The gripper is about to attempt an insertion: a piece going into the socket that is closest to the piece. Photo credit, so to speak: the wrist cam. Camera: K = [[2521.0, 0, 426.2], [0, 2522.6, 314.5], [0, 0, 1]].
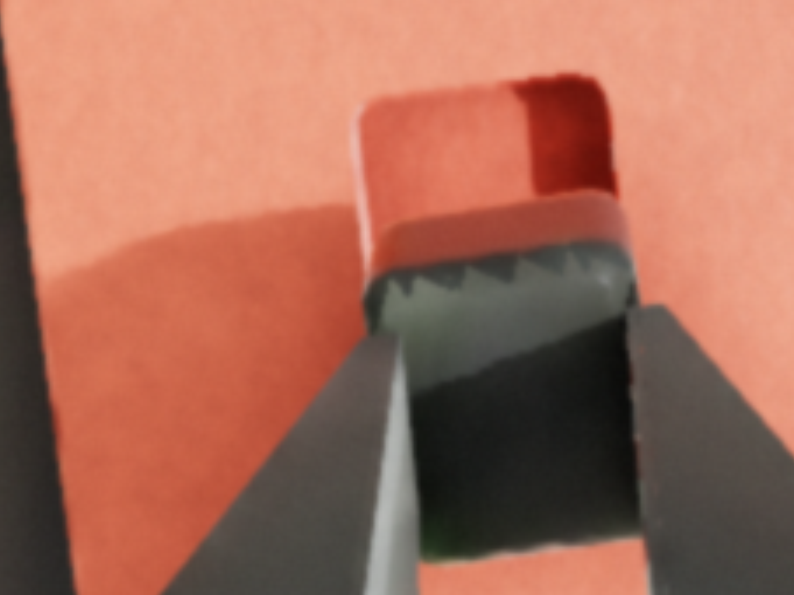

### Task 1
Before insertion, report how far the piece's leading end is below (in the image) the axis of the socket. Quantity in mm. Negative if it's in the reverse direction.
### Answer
3.6

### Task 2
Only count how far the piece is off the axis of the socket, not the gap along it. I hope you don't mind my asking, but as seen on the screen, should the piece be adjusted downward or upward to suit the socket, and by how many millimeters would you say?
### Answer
Upward, 3.6 mm

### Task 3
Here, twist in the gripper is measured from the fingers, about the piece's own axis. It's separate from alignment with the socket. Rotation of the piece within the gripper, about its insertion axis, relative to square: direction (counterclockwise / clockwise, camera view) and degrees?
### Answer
counterclockwise, 4°

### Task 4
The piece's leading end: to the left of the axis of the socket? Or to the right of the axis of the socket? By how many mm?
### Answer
right, 1.6 mm

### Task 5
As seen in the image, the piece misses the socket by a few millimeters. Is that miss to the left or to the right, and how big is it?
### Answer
To the right, 1.6 mm

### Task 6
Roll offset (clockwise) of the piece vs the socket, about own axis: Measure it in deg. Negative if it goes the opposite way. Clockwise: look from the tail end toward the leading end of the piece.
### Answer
-3

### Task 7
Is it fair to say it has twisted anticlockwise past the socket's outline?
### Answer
Yes

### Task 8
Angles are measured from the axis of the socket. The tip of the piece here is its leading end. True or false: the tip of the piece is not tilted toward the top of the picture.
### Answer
False

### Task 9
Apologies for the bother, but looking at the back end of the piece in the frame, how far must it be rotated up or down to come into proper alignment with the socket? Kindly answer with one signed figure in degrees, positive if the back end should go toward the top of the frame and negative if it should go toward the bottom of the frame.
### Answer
+12°
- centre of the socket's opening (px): [491, 233]
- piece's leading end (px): [518, 336]
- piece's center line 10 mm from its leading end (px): [517, 409]
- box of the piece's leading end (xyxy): [369, 177, 662, 488]
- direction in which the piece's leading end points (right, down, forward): [0.04, -0.31, 0.95]
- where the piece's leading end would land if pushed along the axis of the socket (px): [521, 300]
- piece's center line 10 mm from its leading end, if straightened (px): [515, 363]
